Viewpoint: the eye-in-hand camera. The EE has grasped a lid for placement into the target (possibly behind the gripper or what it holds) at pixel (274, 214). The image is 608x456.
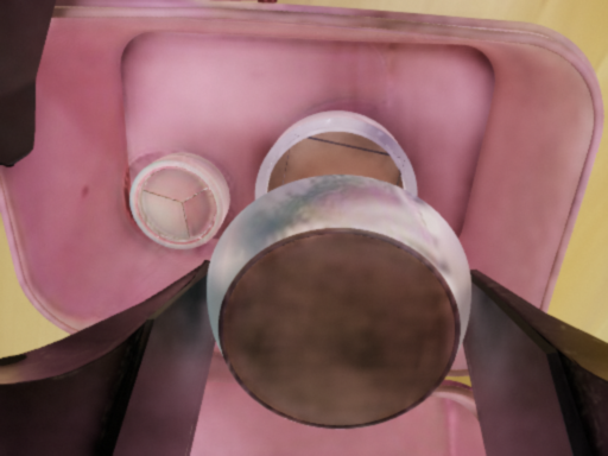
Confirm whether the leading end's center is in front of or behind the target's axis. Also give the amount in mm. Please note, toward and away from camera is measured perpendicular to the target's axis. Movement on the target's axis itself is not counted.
behind, 14.1 mm

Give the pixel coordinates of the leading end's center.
(336, 301)

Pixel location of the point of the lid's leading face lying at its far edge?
(315, 401)

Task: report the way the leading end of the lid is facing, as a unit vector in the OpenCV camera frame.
[0.05, -0.39, 0.92]

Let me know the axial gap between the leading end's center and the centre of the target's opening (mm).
23.2 mm

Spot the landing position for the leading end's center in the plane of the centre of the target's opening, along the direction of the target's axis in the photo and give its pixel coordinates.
(336, 264)

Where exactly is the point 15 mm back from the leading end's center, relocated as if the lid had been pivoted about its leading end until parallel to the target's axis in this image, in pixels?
(336, 332)

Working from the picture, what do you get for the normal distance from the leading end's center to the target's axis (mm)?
26.9 mm
